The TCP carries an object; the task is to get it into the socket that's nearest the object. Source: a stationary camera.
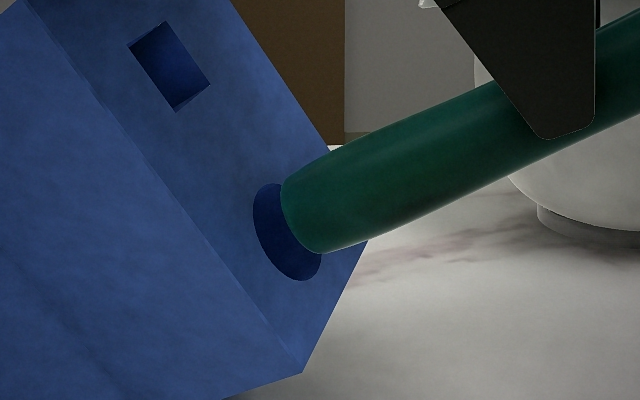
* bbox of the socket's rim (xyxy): [252, 183, 321, 280]
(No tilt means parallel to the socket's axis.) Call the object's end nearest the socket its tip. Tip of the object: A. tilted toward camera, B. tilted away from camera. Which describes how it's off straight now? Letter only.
A
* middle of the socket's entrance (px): (288, 231)
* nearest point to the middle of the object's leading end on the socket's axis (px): (312, 220)
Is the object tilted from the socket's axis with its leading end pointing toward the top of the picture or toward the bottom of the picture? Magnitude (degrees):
down, 0.5°
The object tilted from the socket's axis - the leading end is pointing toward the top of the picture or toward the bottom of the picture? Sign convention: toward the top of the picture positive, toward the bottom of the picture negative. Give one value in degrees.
-0.5
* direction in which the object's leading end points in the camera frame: [-0.79, 0.39, 0.47]
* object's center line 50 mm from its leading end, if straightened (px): (476, 135)
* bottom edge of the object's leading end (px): (323, 254)
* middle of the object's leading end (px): (304, 215)
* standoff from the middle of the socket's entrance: 8 mm
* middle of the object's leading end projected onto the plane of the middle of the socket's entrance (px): (281, 226)
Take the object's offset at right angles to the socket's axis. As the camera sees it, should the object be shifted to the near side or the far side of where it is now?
the far side
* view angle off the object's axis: 60.5°
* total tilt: 3.1°
